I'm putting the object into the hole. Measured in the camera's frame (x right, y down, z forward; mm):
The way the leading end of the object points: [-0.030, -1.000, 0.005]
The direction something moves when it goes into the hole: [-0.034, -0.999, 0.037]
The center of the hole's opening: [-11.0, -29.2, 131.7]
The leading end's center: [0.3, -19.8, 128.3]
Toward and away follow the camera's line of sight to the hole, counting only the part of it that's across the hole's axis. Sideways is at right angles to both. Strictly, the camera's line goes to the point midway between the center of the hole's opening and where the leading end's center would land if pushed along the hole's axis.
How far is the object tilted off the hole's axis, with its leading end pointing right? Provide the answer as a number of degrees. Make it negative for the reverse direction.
0
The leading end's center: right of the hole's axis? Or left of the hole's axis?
right
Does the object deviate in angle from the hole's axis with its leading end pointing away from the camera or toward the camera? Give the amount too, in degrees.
toward, 2 degrees
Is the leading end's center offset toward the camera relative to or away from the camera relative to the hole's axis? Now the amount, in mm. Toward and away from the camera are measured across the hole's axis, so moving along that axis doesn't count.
toward, 3.4 mm
